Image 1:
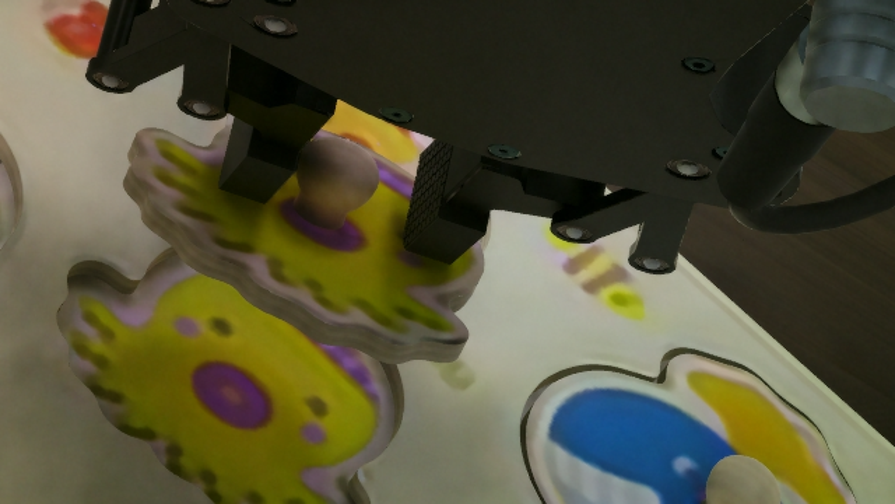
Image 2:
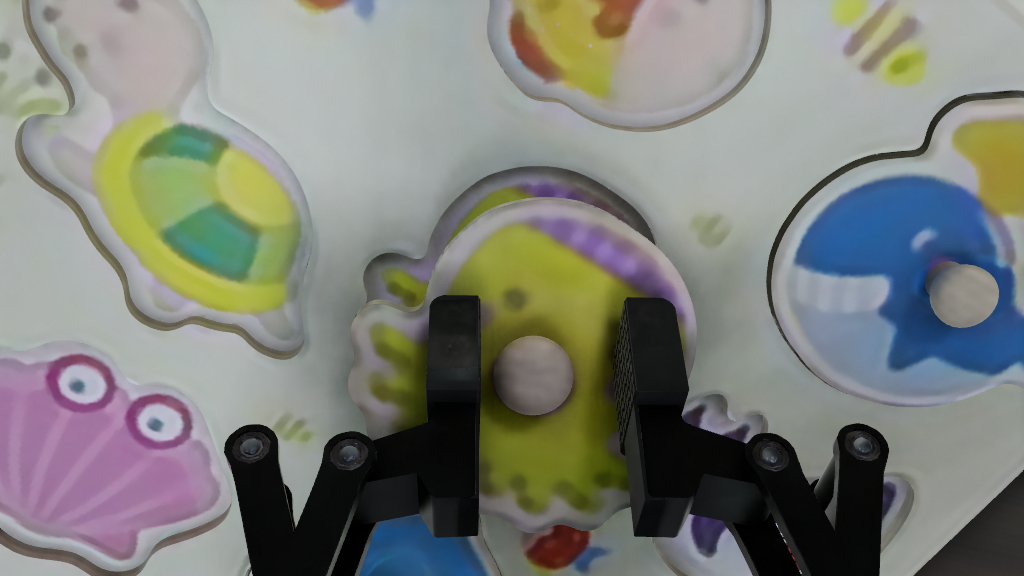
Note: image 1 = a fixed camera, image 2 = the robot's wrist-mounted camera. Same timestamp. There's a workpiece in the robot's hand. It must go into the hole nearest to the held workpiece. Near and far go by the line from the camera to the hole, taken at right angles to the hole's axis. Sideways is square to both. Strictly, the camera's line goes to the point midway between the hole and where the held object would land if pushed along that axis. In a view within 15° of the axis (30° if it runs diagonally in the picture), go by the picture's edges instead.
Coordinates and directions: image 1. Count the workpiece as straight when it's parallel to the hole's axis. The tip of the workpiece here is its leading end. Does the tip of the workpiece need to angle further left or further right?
Further left

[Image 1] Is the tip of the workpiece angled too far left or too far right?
Too far right

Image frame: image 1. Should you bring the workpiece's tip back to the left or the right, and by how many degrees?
The left, 7°

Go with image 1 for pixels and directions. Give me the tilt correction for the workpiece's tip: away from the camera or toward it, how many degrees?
Away from the camera, 11°

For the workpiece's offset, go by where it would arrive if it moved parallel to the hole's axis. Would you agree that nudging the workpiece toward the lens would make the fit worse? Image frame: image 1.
No

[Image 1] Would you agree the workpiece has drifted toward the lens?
No

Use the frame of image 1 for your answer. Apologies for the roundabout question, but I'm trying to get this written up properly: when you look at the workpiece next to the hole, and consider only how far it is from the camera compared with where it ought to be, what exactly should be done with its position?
Move it closer to the camera

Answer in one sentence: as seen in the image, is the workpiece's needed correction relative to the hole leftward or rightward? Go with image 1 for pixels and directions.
Its needed correction is rightward.

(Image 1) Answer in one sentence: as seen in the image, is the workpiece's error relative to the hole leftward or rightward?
Its error is leftward.
